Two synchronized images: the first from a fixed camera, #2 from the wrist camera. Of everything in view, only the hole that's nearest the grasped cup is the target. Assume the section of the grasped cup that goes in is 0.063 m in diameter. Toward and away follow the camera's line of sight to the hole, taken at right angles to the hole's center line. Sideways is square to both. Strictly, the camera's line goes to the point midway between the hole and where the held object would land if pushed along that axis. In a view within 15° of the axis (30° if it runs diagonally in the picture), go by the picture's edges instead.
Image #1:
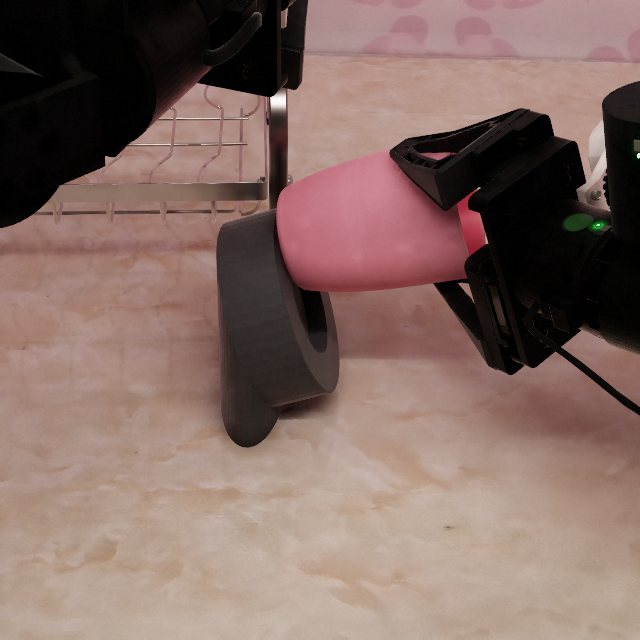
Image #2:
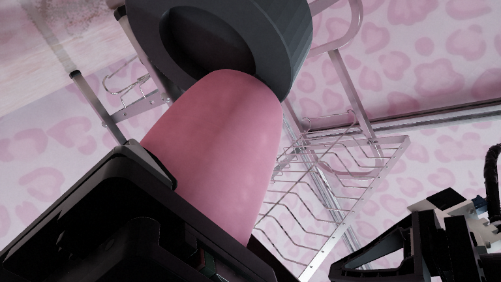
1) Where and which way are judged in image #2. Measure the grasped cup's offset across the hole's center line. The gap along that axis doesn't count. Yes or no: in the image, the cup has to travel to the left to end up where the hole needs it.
Yes
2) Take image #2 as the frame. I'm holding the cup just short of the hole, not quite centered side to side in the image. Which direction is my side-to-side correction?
Leftward.
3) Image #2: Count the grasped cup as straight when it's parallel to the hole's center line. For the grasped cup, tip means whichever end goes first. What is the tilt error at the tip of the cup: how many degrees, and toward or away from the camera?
5° away from the camera
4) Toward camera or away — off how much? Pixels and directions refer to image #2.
17.7 mm away from the camera.
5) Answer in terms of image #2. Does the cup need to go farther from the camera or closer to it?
Closer to the camera, by 17.7 mm.
